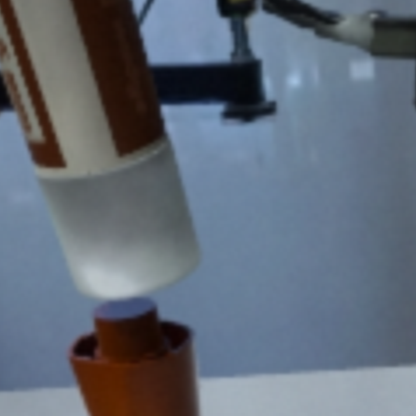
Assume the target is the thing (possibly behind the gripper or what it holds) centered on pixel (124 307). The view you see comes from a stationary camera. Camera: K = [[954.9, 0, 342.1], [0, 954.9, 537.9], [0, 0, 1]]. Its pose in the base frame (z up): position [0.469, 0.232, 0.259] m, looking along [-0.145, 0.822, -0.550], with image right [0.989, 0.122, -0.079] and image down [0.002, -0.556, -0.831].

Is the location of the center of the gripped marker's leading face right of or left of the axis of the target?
Right
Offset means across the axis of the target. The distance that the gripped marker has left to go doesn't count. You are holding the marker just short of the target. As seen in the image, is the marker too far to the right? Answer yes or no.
Yes
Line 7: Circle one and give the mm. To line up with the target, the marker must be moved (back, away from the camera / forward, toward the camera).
Back, away from the camera, 3.0 mm
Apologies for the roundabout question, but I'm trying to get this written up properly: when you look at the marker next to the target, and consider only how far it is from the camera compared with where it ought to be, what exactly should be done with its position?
Move it farther from the camera
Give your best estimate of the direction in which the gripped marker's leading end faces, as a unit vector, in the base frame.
[0.07, 0.10, -0.99]
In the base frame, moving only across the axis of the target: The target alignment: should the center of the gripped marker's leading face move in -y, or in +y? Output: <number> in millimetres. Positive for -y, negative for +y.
-1.7
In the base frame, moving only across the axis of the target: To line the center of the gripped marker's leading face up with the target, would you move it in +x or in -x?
-x
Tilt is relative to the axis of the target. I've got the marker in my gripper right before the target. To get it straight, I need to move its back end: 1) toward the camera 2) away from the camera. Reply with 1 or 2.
2
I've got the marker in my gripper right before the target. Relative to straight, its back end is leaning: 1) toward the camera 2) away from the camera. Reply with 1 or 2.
1
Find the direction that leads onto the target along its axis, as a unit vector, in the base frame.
[0.00, 0.00, -1.00]
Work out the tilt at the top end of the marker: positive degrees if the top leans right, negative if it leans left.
-6°
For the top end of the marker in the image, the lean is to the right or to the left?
left
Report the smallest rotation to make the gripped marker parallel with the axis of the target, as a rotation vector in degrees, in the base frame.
[-6, 4, 0]
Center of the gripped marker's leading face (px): (139, 271)
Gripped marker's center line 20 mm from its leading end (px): (93, 122)
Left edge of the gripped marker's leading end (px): (76, 288)
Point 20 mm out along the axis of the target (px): (93, 163)
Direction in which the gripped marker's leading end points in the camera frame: [0.16, 0.77, 0.62]
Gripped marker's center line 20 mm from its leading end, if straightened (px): (109, 117)
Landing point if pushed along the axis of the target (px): (147, 311)
